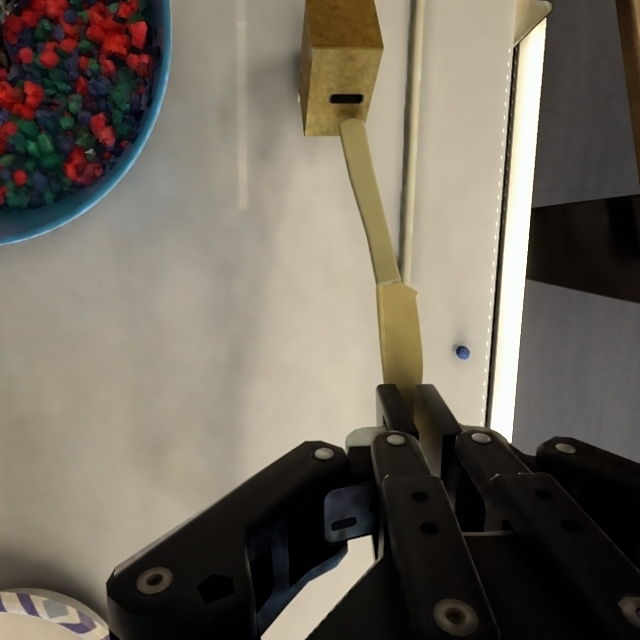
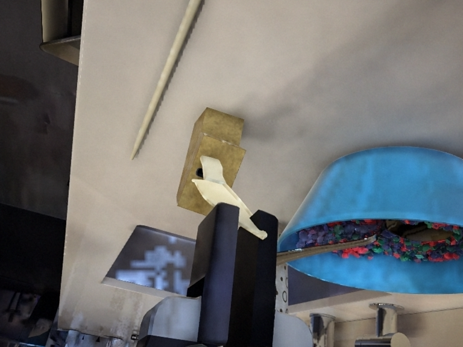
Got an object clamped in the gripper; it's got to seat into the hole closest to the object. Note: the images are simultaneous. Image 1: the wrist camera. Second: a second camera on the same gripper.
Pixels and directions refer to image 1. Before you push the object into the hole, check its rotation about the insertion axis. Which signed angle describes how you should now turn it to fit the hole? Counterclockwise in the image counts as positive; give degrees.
-6°
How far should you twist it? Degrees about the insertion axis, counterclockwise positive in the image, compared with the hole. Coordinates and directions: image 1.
-6
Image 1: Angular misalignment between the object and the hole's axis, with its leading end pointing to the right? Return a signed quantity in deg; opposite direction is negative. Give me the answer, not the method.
-1
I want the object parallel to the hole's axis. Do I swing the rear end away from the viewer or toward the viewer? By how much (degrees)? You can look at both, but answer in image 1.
1° away
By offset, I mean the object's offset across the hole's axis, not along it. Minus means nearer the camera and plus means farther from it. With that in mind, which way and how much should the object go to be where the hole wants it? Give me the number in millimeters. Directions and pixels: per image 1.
-9.9 mm
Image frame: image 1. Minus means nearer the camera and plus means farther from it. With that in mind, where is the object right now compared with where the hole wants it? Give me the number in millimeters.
+9.9 mm
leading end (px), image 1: (350, 119)
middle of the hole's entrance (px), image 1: (346, 98)
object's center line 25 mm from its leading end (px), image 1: (357, 164)
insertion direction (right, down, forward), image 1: [-0.10, -0.92, 0.37]
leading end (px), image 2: (209, 159)
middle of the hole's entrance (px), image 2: (208, 175)
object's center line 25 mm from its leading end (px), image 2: (213, 165)
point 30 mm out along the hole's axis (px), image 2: (212, 183)
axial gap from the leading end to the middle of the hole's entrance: 2.1 mm
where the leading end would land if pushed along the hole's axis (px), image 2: (209, 159)
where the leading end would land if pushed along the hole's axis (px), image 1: (349, 115)
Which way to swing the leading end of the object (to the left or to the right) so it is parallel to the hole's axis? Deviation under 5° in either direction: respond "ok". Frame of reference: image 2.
ok
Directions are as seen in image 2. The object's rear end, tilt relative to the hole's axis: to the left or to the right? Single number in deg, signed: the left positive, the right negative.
+1
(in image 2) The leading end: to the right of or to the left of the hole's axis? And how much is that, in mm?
0.8 mm right
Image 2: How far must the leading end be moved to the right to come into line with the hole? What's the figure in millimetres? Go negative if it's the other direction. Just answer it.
-0.8
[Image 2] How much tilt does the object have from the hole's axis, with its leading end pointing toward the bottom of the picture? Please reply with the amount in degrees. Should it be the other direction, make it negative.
-1
